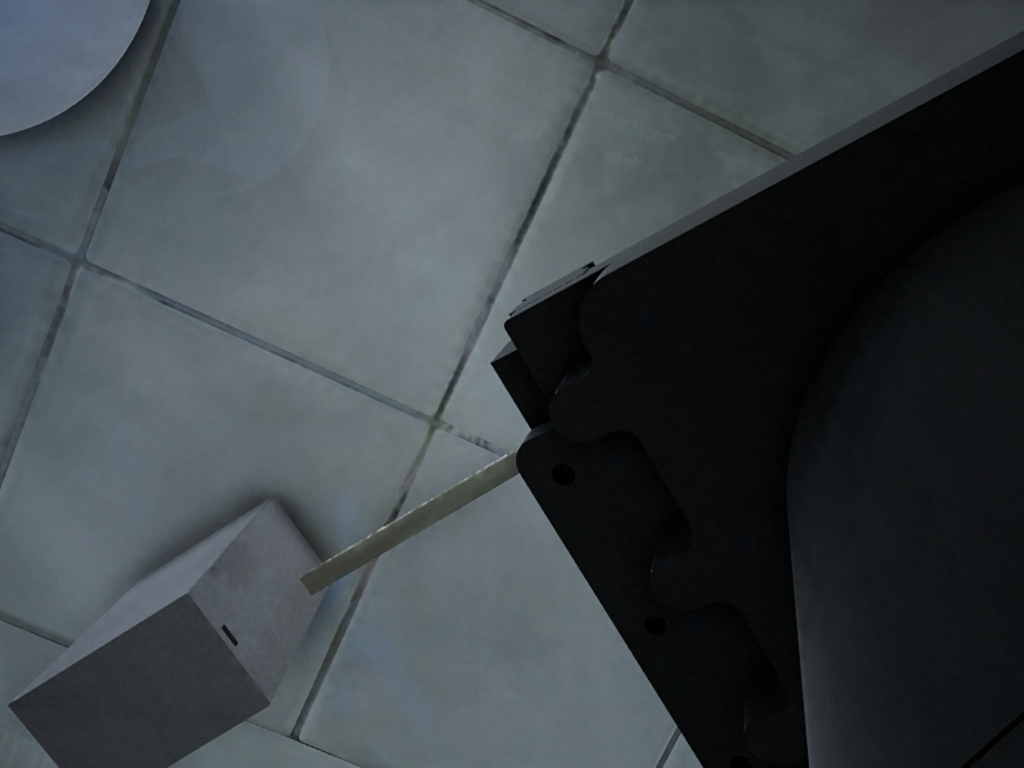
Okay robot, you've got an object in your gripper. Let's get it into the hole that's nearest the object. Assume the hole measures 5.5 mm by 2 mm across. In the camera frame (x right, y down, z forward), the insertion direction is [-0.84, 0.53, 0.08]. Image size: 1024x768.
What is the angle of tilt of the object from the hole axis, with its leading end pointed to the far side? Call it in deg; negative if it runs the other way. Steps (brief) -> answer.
Leading end at [306, 585]
30 mm back along its center line: [422, 517]
If it were straight, that would be at [420, 515]
The difference has a component of 1.0 px to the far side
At about 1.2 px/mm, that's 1.0 / 1.2 = 0.8 mm
Its back end leans asin(0.8 / 30) = 2° that way, so its leading end points to the near side
Answer: -2
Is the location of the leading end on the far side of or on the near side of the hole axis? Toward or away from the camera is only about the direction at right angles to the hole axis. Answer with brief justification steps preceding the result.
Leading end at [306, 585], hole at [229, 635]
Gap along the axis ≈ 21.9 mm
Pushed straight in, it lands at [224, 636]
Its miss has a component of 4.7 px to the near side
Scale that way ≈ 2.42 px/mm
Offset = 4.7 / 2.42 = 1.9 mm
Answer: Near side
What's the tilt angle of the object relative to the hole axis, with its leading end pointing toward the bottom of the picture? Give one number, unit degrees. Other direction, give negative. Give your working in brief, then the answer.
Leading end at [306, 585]
30 mm back along its center line: [422, 517]
If it were straight, that would be at [420, 515]
The difference has a component of 2.6 px toward the bottom of the picture
At about 4.62 px/mm, that's 2.6 / 4.62 = 0.6 mm
Its back end leans asin(0.6 / 30) = 1° that way, so its leading end points toward the top of the picture
Answer: -1
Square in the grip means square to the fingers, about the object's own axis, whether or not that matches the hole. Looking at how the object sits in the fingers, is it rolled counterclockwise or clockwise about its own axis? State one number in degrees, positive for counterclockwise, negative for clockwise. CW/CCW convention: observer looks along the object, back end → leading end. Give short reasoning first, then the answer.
Across its leading end, its midline runs from [299, 576] to [312, 594]
Square in the fingers, that would run from [299, 576] to [312, 594]
So it's rolled about 0°
Answer: 0
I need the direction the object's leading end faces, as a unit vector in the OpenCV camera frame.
[-0.86, 0.51, 0.05]
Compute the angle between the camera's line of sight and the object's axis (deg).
68
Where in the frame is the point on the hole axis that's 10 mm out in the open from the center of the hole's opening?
[266, 612]
